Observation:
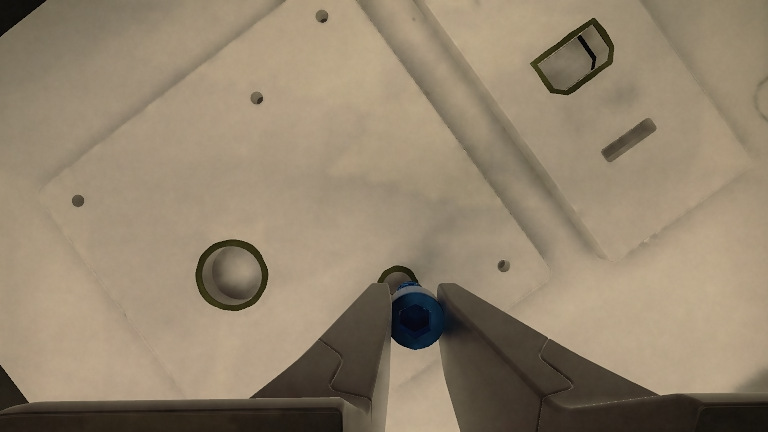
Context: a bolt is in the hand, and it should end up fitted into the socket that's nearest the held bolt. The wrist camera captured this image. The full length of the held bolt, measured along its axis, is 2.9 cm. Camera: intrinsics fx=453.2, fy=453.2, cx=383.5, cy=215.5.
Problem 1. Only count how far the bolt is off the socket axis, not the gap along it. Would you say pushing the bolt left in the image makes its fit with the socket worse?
No

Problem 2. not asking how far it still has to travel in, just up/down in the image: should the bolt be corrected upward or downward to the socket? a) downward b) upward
b

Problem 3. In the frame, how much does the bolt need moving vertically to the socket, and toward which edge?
1.0 mm, toward the top edge
